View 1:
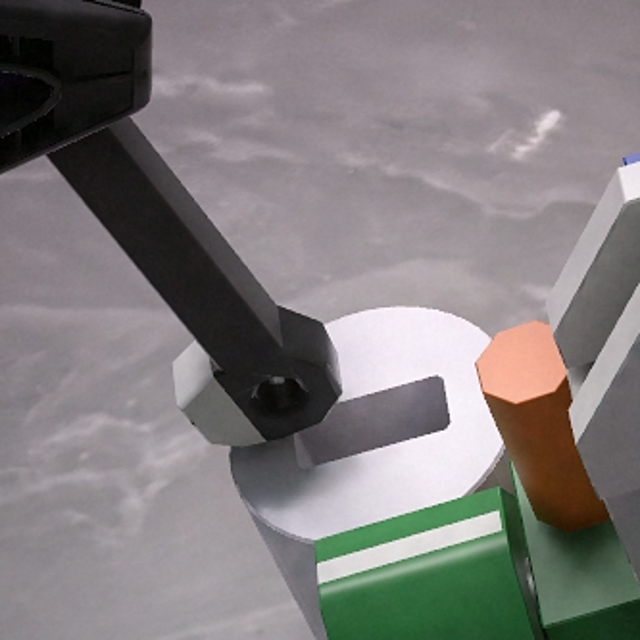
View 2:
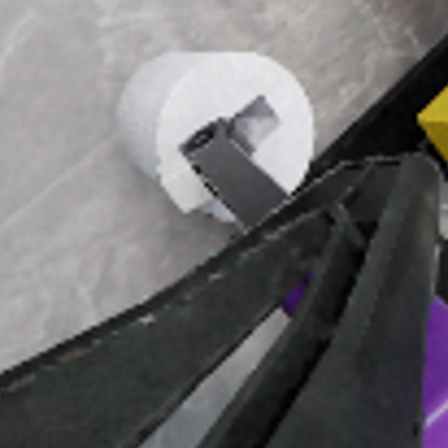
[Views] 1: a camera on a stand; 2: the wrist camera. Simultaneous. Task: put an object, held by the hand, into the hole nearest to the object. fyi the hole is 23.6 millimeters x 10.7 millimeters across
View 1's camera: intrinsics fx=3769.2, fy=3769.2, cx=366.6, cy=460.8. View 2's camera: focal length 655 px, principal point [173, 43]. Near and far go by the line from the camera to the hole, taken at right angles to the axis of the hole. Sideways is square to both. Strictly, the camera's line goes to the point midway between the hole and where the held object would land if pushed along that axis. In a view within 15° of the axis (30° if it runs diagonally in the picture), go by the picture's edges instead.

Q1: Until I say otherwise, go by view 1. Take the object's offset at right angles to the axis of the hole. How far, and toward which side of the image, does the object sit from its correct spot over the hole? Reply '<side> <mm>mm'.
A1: left 10.1mm
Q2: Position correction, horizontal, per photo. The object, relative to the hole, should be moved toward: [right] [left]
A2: Right
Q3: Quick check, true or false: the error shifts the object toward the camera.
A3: False
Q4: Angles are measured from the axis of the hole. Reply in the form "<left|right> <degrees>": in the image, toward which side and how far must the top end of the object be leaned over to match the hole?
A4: right 9
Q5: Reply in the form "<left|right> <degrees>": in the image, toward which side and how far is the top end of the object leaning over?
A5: left 9
